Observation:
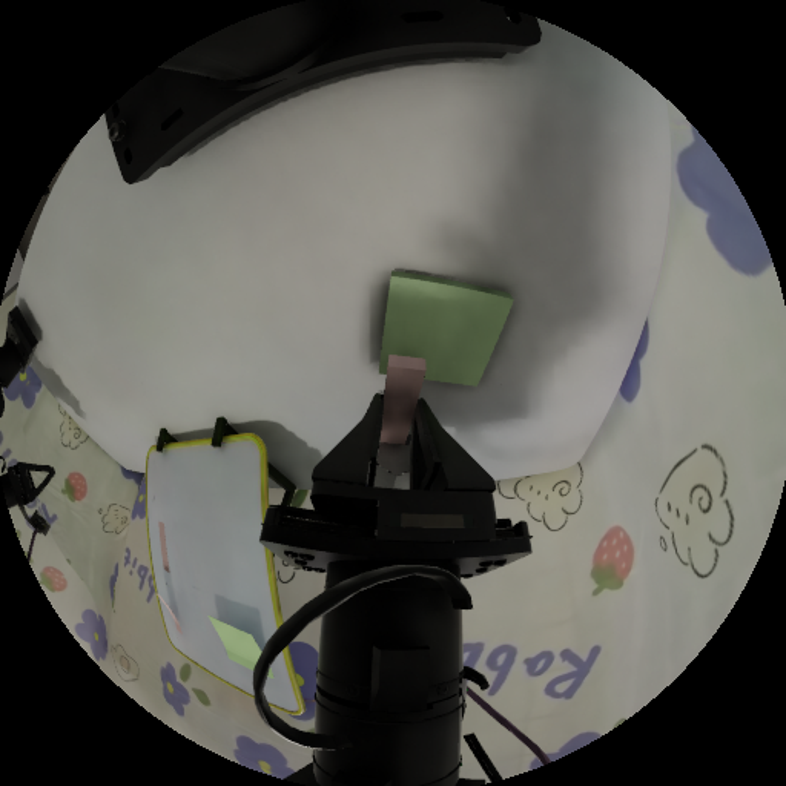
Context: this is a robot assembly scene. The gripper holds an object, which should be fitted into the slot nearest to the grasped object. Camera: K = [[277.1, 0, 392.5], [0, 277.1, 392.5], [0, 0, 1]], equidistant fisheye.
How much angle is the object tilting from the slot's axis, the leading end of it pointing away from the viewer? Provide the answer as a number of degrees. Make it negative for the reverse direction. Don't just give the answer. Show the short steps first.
If it were straight, the object would be seen about 35° from end-on
It's seen about 32° from end-on
Its back end leans 35 - 32 = 3° toward the viewer, so its leading end points away from the viewer
Answer: 3
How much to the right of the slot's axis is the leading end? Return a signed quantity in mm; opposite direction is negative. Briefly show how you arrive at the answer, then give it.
Leading end at (391, 438), slot at (398, 438)
Gap along the axis ≈ 2.3 mm
Pushed straight in, it lands at (391, 439)
Its miss has a component of 6.6 px to the left
Scale that way ≈ 1.35 px/mm
Offset = 6.6 / 1.35 = 4.9 mm
Answer: -4.9
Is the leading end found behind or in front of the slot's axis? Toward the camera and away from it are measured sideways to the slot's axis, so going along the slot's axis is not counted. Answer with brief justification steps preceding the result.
Leading end at (391, 438), slot at (398, 438)
Gap along the axis ≈ 2.3 mm
Pushed straight in, it lands at (391, 439)
Its miss has a component of 2.6 px toward the viewer
Scale that way ≈ 1.1 px/mm
Offset = 2.6 / 1.1 = 2.4 mm
Answer: in front
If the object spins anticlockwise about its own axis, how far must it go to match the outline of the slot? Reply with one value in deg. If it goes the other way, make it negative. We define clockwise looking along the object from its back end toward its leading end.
-1
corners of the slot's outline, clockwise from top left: (385, 431), (412, 434), (412, 445), (384, 442)
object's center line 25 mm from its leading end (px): (395, 418)
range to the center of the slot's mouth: 20.6 cm
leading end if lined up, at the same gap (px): (398, 437)
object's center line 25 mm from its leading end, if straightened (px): (396, 416)
